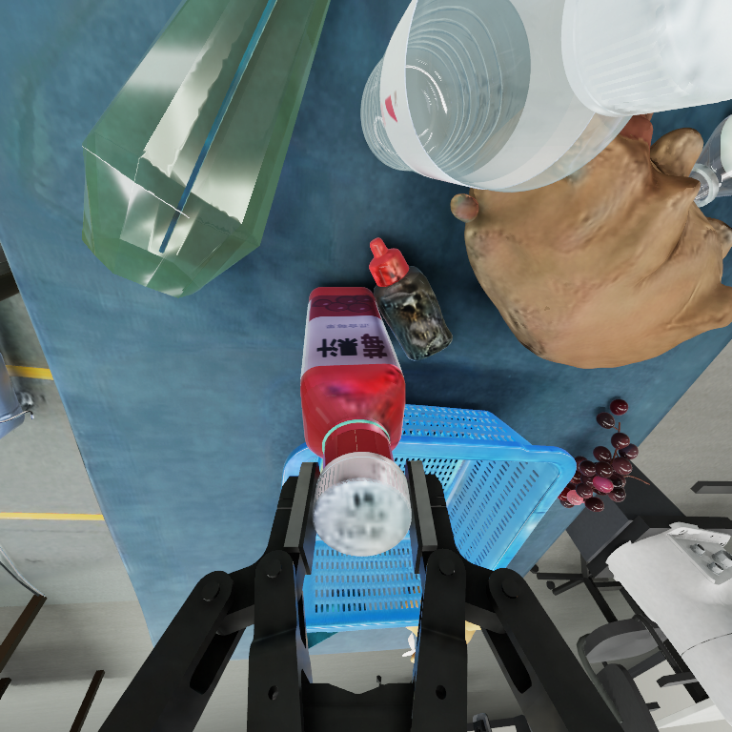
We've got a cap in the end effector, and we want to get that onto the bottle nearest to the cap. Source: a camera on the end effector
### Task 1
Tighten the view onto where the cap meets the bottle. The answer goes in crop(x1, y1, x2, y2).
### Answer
crop(280, 420, 420, 560)
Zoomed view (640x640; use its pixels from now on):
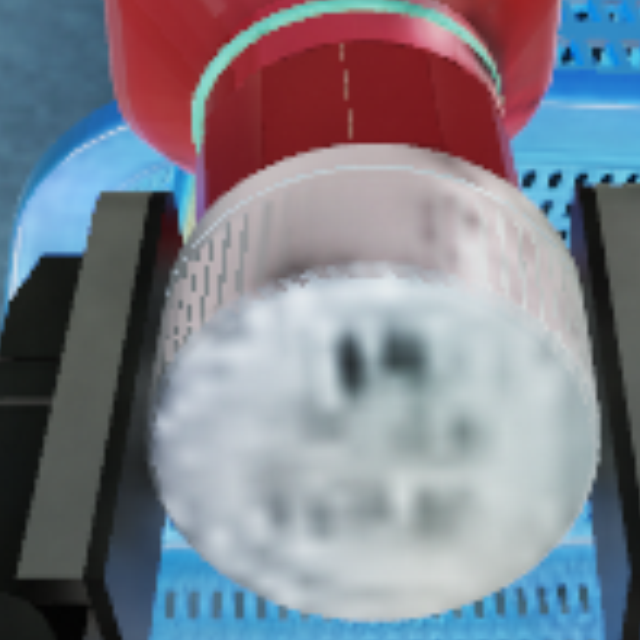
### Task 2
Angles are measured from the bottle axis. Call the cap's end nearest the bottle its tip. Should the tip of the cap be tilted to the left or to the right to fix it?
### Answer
The tip should be tilted to the left.
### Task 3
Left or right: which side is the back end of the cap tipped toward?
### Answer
Left
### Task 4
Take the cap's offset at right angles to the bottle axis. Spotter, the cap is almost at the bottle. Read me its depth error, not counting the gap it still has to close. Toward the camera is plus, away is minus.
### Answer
+2.2 mm
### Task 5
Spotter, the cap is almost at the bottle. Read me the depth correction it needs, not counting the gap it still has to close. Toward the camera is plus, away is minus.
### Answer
-2.2 mm
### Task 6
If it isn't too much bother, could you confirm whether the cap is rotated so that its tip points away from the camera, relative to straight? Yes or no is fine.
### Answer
Yes
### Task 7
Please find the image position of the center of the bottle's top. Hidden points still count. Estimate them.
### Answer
(363, 255)
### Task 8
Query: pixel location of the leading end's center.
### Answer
(374, 322)
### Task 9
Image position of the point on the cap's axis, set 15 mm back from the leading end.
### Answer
(373, 443)
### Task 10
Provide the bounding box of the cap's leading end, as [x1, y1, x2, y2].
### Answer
[165, 143, 583, 484]
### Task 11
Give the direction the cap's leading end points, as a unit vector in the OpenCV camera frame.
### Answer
[0.00, -0.34, 0.94]
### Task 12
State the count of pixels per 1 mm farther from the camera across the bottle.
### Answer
6.4
